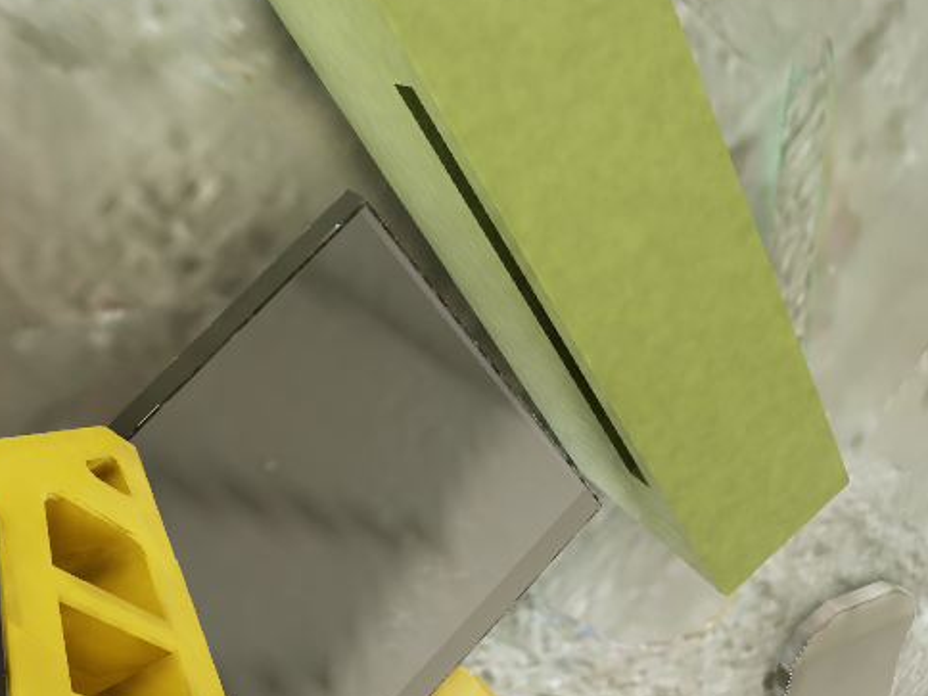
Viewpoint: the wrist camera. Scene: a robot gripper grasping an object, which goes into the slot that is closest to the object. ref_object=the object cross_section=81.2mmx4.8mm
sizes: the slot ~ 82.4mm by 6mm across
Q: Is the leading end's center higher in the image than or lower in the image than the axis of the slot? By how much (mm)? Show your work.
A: Leading end at [501, 379], slot at [542, 318]
Gap along the axis ≈ 10.3 mm
Pushed straight in, it lands at [552, 335]
Its miss has a component of 19.2 px down in the image
Scale that way ≈ 6.69 px/mm
Offset = 19.2 / 6.69 = 2.9 mm
So: lower, 2.9 mm
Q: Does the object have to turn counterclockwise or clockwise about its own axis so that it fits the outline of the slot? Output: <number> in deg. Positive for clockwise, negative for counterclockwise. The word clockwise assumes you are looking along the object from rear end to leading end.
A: -9
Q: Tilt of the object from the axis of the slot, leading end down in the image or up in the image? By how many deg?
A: up, 6°
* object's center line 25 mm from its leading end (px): [385, 501]
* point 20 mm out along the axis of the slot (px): [440, 405]
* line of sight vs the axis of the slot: 76°
